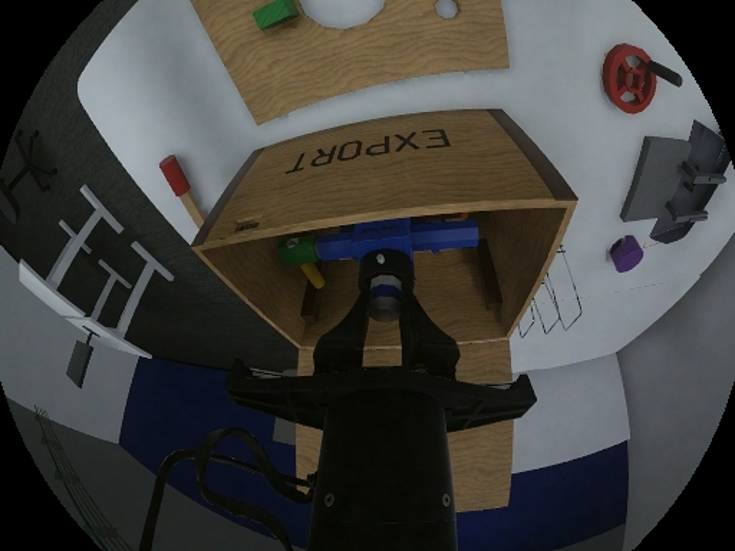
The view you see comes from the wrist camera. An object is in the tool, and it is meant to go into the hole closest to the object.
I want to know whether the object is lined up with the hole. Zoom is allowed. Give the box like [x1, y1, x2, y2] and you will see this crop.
[300, 230, 450, 380]
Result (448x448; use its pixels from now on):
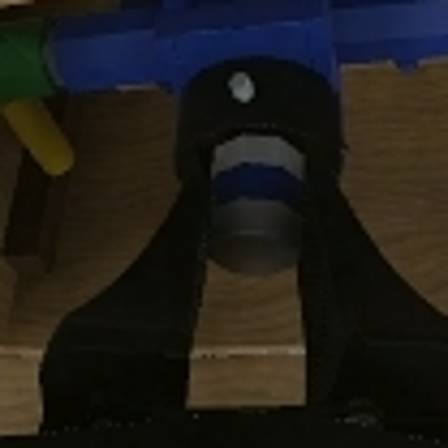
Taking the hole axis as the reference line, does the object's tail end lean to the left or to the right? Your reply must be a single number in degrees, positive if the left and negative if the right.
0
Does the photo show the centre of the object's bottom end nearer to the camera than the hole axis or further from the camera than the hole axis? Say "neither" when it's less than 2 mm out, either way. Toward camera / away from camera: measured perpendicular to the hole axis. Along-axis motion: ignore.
Nearer
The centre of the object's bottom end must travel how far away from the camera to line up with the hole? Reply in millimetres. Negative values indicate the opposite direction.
10.5
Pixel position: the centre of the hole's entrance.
(257, 175)
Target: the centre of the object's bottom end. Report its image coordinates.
(257, 155)
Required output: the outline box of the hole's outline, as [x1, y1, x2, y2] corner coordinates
[193, 138, 316, 206]
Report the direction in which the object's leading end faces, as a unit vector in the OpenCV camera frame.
[0.06, -0.81, 0.59]
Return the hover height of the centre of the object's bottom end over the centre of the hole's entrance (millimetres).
0.7 mm
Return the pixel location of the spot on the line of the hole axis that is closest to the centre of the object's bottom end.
(257, 177)
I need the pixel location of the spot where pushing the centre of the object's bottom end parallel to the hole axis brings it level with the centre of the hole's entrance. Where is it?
(257, 152)
